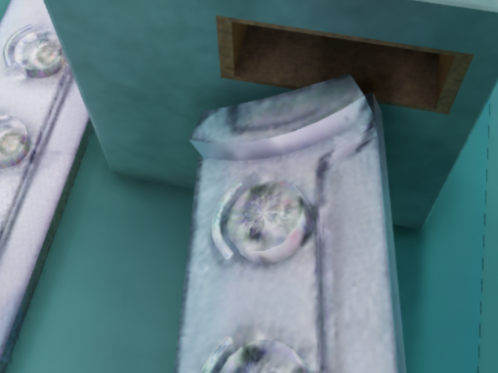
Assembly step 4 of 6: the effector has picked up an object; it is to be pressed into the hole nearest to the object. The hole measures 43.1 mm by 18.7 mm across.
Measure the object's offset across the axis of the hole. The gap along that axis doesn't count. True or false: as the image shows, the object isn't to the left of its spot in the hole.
False
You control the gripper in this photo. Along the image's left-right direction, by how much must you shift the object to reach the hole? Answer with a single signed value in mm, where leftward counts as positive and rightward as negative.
-8.7 mm
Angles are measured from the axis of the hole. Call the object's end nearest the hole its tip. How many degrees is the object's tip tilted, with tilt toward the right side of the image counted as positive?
-9°
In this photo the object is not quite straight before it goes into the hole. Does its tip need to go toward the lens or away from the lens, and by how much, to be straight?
Toward the lens, 10°
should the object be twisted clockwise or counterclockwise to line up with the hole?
clockwise
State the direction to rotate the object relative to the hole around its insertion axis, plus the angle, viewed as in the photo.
clockwise, 24°
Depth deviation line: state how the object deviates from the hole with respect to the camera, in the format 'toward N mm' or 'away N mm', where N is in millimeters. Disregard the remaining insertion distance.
away 12.2 mm
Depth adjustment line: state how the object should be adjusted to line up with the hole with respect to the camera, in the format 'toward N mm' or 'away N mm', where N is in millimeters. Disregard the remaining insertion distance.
toward 12.2 mm
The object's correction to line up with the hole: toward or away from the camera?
Toward
